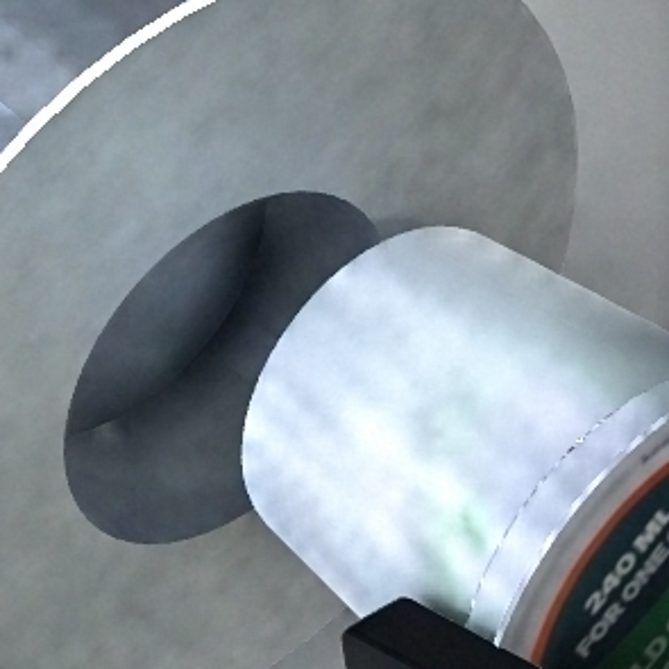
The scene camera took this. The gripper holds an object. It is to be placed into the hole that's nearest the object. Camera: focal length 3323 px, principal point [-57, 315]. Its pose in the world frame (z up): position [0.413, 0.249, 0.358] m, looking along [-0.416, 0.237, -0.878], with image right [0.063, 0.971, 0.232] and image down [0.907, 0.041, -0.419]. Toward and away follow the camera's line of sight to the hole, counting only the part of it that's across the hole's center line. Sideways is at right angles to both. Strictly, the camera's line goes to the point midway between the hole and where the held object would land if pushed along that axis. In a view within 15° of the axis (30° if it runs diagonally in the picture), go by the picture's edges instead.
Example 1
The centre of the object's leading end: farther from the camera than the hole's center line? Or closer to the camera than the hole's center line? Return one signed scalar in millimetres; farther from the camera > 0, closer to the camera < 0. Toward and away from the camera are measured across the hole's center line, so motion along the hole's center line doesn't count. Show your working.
Leading end at [370, 377], hole at [231, 371]
Gap along the axis ≈ 8.5 mm
Pushed straight in, it lands at [316, 334]
Its miss has a component of 41.8 px farther from the camera
Scale that way ≈ 5.85 px/mm
Offset = 41.8 / 5.85 = 7.1 mm
Answer: 7.1
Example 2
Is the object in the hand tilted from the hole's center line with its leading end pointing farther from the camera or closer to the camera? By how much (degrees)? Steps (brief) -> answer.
If it were straight, the object would be seen about 55° from end-on
It's seen about 54° from end-on
Its rear end leans 55 - 54 = 1° closer to the camera, so its leading end points farther from the camera
Answer: Farther, 1°
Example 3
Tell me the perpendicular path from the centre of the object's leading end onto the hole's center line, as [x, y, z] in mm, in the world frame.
[4.9, -9.9, 0.6]
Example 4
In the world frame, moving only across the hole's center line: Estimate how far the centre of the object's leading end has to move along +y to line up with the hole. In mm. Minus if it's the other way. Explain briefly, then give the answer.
Move down in the image ≈ 8.5 mm, along [0.64, -0.57, -0.52]
Move farther from the camera ≈ -7.1 mm, along [0.07, 0.71, -0.70]
y: 8.5 × -0.57 + -7.1 × 0.71 = -9.9 mm
Answer: -9.9
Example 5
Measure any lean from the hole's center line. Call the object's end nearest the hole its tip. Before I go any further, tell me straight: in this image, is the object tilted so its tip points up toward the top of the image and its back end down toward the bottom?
No
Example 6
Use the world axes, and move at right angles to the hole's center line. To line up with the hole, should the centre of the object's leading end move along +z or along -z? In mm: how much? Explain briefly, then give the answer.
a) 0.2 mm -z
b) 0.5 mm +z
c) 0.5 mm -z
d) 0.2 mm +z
Move down in the image ≈ 8.5 mm, along [0.64, -0.57, -0.52]
Move farther from the camera ≈ -7.1 mm, along [0.07, 0.71, -0.70]
z: 8.5 × -0.52 + -7.1 × -0.7 = 0.5 mm
Answer: b
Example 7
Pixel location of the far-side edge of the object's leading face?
[446, 442]
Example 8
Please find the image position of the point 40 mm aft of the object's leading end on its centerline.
[654, 585]
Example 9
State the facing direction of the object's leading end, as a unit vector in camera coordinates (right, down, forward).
[-0.57, -0.47, 0.68]
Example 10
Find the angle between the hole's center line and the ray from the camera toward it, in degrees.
53°
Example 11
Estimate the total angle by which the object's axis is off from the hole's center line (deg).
3°
